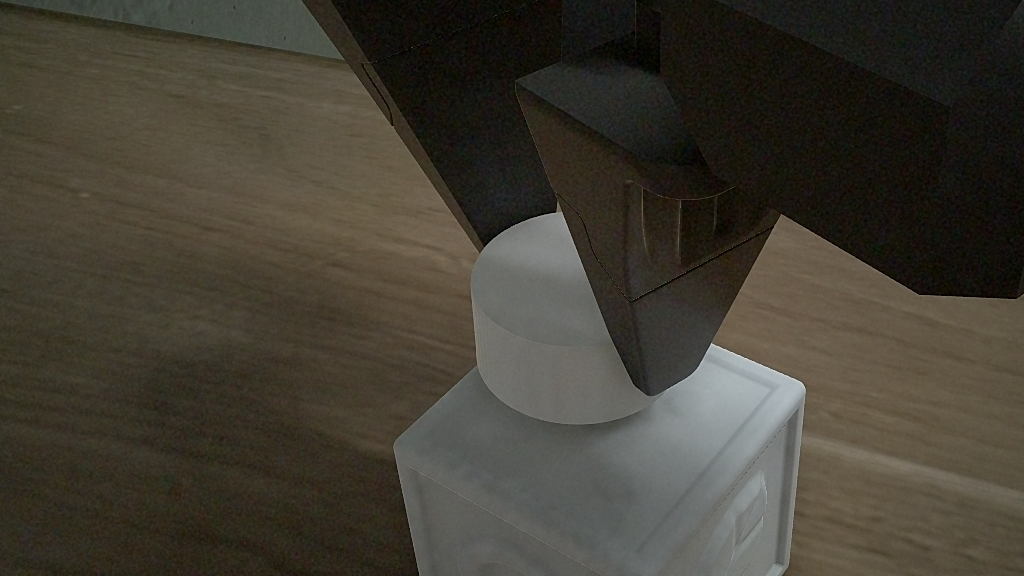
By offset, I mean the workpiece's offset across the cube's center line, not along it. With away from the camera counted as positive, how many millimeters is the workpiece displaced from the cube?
10.2 mm
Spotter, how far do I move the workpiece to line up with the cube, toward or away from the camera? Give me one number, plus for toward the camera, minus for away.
+10.2 mm
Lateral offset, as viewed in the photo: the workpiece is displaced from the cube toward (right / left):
Left
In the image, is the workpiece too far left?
Yes
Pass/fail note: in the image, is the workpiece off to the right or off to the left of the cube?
Off to the left
